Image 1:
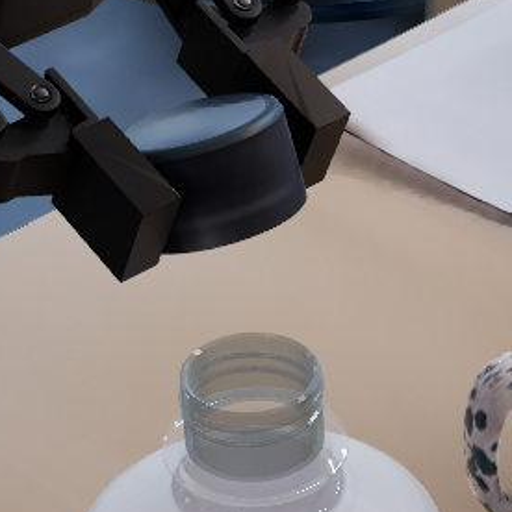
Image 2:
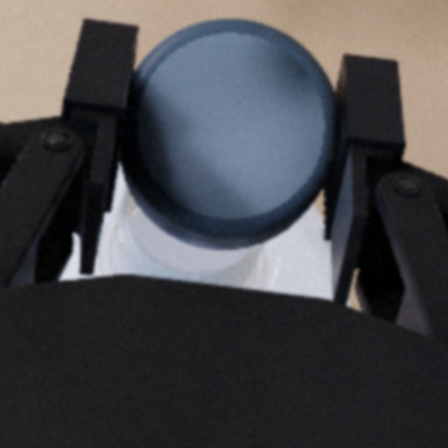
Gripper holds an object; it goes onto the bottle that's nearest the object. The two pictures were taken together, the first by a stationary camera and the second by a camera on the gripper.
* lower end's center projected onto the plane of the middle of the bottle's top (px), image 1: (229, 367)
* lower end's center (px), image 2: (224, 144)
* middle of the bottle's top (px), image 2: (195, 207)
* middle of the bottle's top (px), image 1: (249, 371)
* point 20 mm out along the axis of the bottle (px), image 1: (243, 276)
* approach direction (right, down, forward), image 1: [0.10, 0.83, 0.55]

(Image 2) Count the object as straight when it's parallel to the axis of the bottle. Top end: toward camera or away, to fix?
away
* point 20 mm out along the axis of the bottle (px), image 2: (208, 153)
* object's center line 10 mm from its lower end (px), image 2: (228, 133)
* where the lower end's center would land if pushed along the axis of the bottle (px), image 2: (203, 228)

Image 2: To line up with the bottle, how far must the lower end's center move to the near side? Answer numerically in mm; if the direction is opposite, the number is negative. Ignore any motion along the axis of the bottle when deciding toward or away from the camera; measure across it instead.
-3.3

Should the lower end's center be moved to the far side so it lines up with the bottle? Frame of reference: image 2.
yes
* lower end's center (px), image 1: (218, 219)
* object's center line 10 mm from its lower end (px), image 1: (203, 164)
